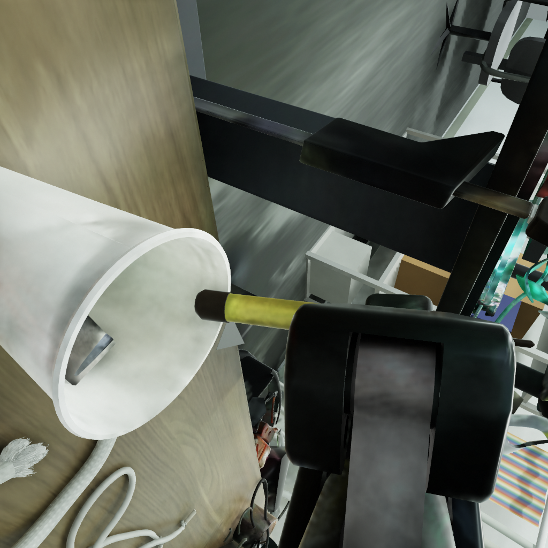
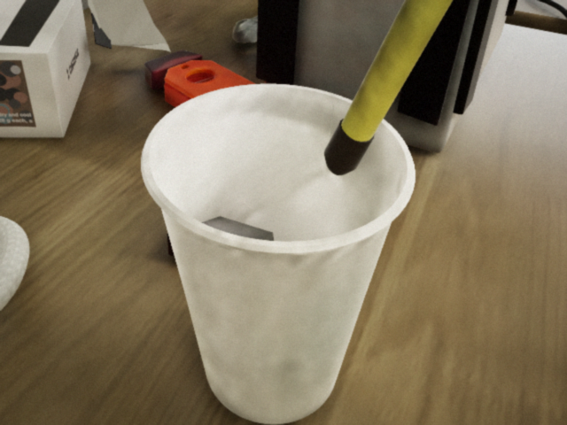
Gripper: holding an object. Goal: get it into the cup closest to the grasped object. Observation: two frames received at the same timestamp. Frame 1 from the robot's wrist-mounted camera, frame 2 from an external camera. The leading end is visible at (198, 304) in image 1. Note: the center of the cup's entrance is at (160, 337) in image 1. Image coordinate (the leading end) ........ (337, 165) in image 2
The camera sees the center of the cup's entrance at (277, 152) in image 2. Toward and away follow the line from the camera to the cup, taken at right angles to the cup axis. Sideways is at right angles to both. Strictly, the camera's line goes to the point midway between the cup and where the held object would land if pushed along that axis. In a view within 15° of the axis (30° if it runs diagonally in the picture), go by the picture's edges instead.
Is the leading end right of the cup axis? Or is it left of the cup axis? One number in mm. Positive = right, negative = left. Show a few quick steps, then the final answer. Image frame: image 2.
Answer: Leading end at (337, 165), cup at (277, 152)
Gap along the axis ≈ 1.8 mm
Pushed straight in, it lands at (336, 170)
Its miss has a component of 60.9 px right
Scale that way ≈ 3.23 px/mm
Offset = 60.9 / 3.23 = 18.9 mm
So: 18.9

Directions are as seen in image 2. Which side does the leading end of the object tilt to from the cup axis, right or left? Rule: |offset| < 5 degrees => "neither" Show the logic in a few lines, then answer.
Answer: Leading end at (337, 165)
50 mm back along its center line: (418, 17)
If it were straight, that would be at (358, 1)
The difference has a component of 62.3 px right
At about 3.96 px/mm, that's 62.3 / 3.96 = 15.7 mm
Its back end leans asin(15.7 / 50) = 18° that way, so its leading end points left
So: left

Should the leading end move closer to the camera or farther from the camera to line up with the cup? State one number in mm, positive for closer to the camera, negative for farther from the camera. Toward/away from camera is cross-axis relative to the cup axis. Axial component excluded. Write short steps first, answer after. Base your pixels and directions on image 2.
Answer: Image 2: leading end at (337, 165), cup at (277, 152)
Image 1: leading end at (198, 304), cup at (160, 337)
Let g be the gap along the axis, d the offset away from image 2's camera, and s the offset to the right in image 2
s ≈ 18.9 mm
In image 2 it looks -3.1 mm out along the axis: 0.84 g + 0.54 d - 0.03 s = -3.1
In image 1 it looks 5.6 mm out along the axis: 0.86 g - 0.51 d + 0.01 s = 5.6
Solving: g = 1.8 mm, d = -7.5 mm
So: -7.5
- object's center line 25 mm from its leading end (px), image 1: (257, 313)
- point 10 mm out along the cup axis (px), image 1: (180, 349)
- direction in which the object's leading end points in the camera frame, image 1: [-0.96, -0.12, 0.25]
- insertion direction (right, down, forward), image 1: [-0.84, -0.39, 0.37]
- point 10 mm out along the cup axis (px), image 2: (278, 124)
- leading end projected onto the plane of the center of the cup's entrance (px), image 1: (195, 302)
